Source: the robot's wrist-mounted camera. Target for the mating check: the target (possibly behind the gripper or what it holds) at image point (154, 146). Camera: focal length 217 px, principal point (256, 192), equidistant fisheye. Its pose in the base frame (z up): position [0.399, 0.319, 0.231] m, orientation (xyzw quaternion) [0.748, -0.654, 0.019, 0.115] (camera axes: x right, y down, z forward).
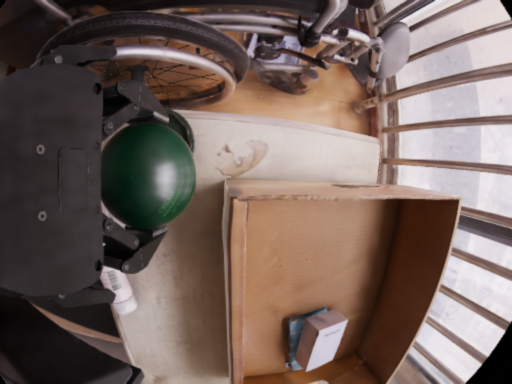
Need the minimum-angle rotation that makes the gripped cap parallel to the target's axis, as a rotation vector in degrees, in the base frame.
[-2, -3, 0]
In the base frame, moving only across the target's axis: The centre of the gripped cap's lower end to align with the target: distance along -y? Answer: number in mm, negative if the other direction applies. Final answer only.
-9.7
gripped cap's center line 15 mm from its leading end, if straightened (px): (137, 177)
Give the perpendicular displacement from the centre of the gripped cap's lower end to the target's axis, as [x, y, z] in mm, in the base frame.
[22.7, 9.7, 0.0]
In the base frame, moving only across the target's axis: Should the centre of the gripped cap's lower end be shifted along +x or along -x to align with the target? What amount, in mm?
22.7 mm +x
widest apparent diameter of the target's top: 75 px
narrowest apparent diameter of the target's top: 68 px
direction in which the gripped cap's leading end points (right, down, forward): [-0.22, -0.10, 0.97]
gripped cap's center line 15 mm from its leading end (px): (138, 176)
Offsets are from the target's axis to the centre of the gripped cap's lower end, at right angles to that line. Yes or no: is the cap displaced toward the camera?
Yes
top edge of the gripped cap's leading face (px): (147, 123)
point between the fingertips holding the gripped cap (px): (157, 174)
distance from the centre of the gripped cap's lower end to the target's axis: 24.7 mm
